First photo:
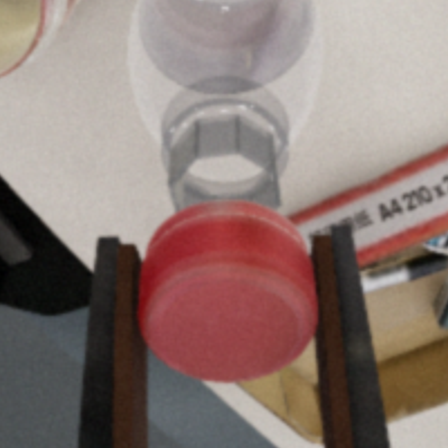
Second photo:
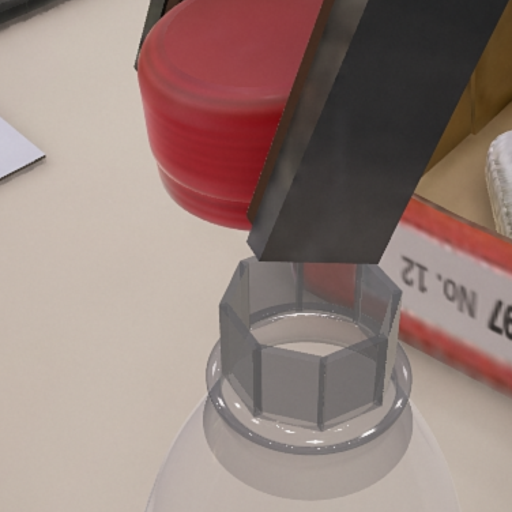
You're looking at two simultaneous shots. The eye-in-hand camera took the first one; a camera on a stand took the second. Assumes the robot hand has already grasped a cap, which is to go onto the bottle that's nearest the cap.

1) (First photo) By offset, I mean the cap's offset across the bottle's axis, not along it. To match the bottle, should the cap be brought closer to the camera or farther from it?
Farther
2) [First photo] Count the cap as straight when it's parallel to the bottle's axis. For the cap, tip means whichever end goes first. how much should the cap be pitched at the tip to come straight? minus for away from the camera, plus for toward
+6°
